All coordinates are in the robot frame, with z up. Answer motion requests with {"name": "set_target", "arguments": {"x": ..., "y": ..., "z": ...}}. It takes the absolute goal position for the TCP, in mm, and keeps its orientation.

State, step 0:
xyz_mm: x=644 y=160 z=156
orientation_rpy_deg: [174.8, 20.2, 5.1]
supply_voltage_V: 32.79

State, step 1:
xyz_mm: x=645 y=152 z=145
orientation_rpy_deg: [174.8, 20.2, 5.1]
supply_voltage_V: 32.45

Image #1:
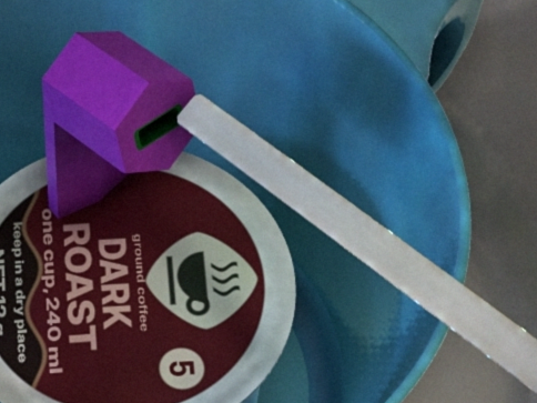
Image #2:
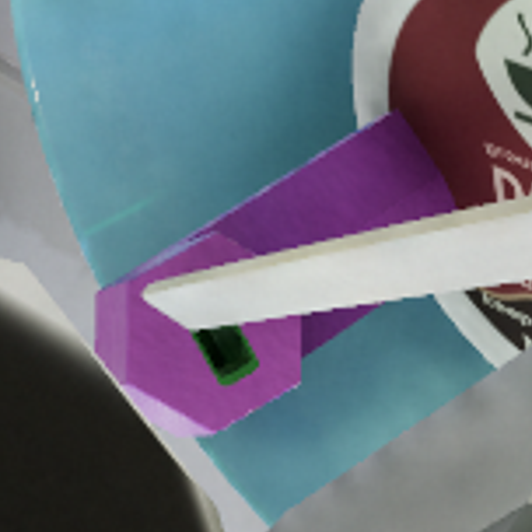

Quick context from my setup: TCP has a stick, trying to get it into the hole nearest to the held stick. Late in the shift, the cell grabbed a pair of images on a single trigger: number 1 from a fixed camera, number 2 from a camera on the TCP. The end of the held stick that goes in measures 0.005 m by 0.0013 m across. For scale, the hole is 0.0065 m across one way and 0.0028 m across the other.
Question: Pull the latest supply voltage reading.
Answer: 32.45 V
